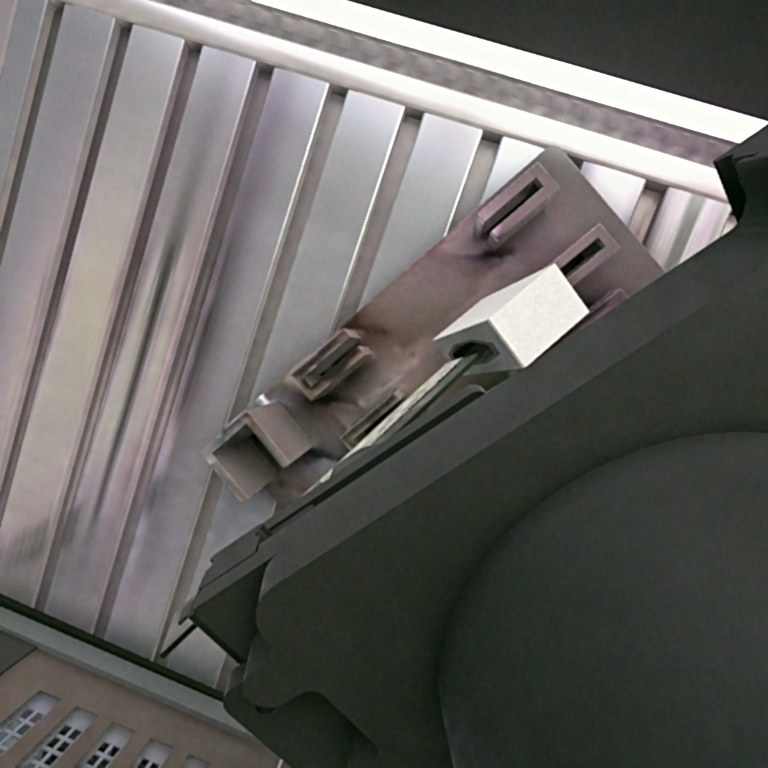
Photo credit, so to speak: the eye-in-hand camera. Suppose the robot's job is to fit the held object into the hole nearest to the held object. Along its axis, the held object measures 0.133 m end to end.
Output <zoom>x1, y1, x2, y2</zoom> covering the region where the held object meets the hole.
<zoom>360, 270, 580, 490</zoom>
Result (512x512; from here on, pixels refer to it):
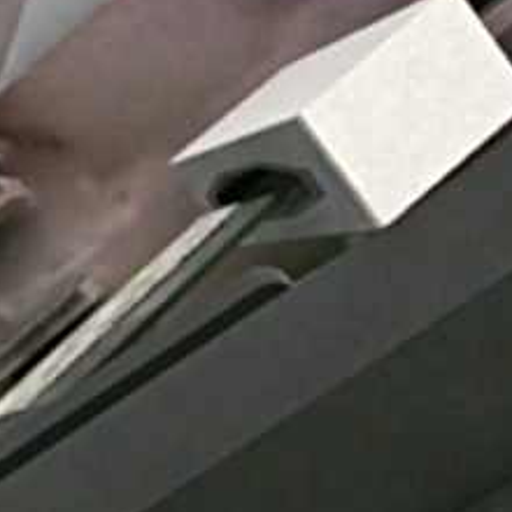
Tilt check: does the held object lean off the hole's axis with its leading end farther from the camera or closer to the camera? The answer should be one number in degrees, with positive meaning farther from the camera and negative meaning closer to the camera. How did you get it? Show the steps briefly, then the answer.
If it were straight, the held object would be seen about 71° from end-on
It's seen about 64° from end-on
Its rear end leans 71 - 64 = 7° closer to the camera, so its leading end points farther from the camera
Answer: 7
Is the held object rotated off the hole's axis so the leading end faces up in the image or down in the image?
Up
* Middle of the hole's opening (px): (257, 193)
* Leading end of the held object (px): (238, 209)
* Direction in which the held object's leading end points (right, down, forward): [0.71, -0.64, 0.29]
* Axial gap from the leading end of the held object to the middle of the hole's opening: 4.8 mm
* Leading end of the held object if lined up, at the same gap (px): (236, 211)
